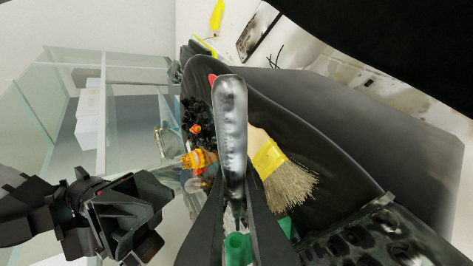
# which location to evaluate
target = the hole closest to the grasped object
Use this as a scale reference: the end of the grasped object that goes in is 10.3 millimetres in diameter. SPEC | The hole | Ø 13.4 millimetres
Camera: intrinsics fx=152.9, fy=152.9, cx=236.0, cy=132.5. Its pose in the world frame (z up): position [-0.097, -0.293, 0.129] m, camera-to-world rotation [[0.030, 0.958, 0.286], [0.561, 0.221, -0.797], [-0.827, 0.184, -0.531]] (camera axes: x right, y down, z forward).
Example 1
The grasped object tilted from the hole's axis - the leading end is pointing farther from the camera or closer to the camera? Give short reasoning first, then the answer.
Leading end at (237, 229)
50 mm back along its center line: (235, 194)
If it were straight, that would be at (236, 188)
The difference has a component of 4.6 px closer to the camera
At about 0.69 px/mm, that's 4.6 / 0.69 = 6.7 mm
Its back end leans asin(6.7 / 50) = 8° that way, so its leading end points farther from the camera
So: farther

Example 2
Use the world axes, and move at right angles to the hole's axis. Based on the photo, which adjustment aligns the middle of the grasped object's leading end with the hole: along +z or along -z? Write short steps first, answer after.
Move right ≈ -2.6 mm, along [0.00, 0.53, -0.85]
Move farther from the camera ≈ -10.5 mm, along [0.00, -0.85, -0.53]
z: -2.6 × -0.85 + -10.5 × -0.53 = 7.8 mm
So: +z

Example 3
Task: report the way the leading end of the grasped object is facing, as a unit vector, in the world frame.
[0.99, -0.10, -0.09]

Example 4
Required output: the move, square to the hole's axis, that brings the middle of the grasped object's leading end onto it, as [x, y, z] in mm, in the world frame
[0.0, 7.5, 7.8]

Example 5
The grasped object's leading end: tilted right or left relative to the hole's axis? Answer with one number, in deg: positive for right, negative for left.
1

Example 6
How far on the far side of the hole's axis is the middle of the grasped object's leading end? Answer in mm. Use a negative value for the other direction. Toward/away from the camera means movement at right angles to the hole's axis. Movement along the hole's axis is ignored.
10.5

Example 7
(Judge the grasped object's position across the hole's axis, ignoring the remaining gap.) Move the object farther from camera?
No

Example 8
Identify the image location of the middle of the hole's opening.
(235, 241)

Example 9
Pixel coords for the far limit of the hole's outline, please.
(235, 235)

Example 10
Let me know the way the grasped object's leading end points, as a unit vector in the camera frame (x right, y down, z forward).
[0.04, 0.91, 0.41]

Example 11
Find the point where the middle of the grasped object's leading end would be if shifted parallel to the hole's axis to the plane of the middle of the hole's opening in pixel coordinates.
(237, 231)
